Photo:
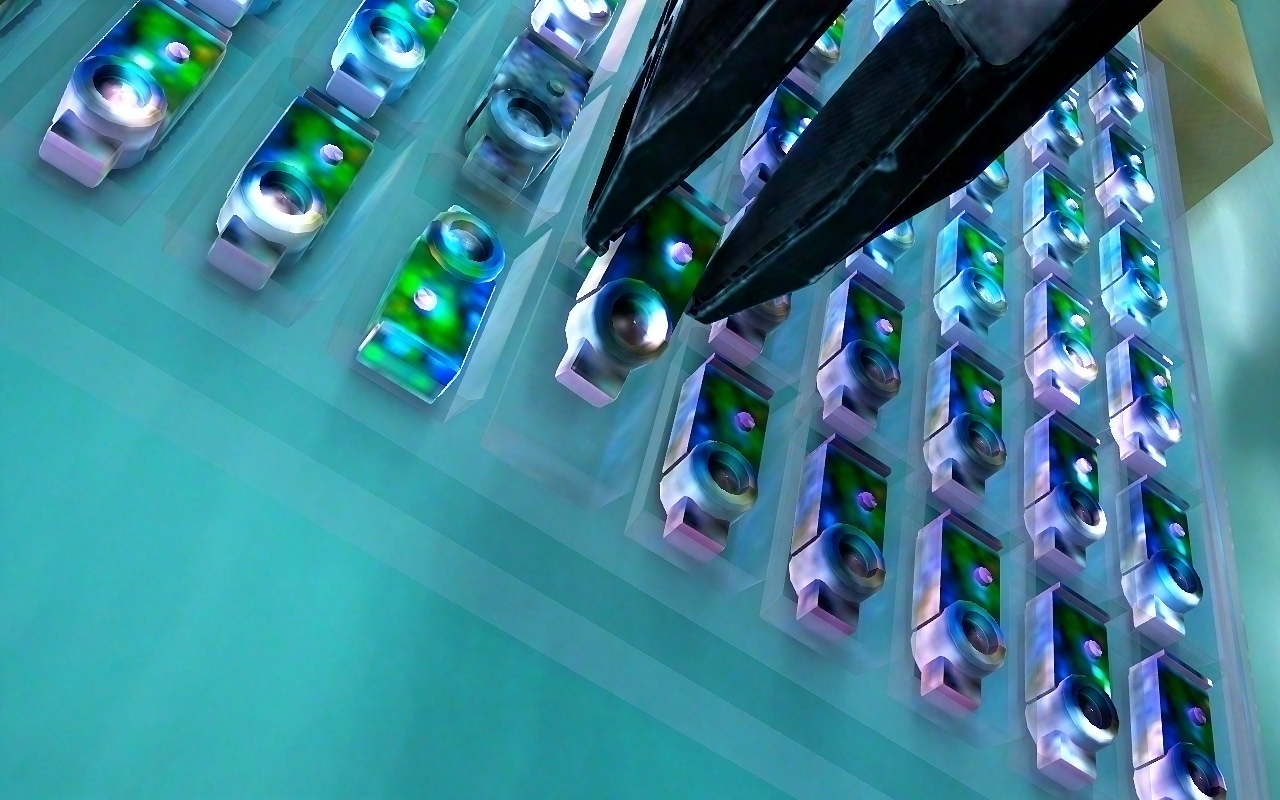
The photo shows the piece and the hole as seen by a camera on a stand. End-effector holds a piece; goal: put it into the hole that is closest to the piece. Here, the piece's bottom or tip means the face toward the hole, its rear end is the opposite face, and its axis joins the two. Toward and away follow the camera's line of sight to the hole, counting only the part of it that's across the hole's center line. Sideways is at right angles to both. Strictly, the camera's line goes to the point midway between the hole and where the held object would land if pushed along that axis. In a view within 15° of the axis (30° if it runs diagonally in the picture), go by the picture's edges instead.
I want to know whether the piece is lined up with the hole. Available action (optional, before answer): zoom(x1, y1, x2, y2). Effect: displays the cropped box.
zoom(290, 30, 820, 560)
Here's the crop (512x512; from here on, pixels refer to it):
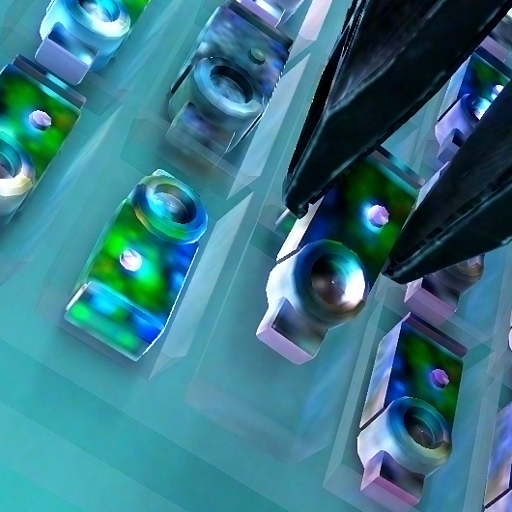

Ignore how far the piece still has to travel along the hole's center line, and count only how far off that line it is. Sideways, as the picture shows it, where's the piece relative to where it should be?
Too far left

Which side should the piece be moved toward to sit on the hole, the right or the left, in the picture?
right

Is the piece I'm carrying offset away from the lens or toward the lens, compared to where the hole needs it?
It's offset away from the lens.

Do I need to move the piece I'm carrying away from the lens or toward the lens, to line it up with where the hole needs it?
I need to move it toward the lens.

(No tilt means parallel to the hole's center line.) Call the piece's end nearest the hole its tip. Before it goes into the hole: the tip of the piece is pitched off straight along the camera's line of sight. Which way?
Away from the lens

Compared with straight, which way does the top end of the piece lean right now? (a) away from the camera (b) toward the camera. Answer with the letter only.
b
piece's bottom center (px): (322, 260)
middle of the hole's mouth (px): (294, 319)
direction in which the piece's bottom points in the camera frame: [-0.48, 0.22, 0.85]
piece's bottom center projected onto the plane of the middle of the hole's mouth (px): (284, 301)
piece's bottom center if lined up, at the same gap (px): (333, 278)
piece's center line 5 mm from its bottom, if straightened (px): (341, 240)
